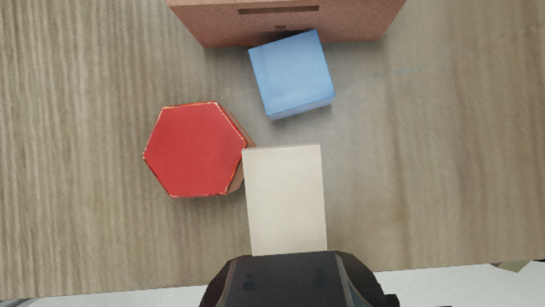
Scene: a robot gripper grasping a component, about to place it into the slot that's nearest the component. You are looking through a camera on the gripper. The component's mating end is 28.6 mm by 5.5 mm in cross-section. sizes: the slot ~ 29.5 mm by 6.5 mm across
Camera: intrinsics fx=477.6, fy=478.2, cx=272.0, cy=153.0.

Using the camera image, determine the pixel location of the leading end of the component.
[280, 146]
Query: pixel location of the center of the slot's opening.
[278, 10]
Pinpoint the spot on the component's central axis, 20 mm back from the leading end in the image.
[285, 197]
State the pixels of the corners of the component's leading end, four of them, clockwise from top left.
[242, 148], [319, 141], [320, 144], [241, 151]
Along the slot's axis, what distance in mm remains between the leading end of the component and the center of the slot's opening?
50 mm
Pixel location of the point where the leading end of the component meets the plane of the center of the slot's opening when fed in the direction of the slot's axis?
[276, 10]
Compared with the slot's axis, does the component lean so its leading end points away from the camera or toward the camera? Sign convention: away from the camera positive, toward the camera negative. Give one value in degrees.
-17.8
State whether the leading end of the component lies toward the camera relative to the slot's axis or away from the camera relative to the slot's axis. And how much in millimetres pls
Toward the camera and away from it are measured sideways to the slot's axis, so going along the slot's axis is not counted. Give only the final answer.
0 mm
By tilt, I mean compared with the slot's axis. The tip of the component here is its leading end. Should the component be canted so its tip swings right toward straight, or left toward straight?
Right
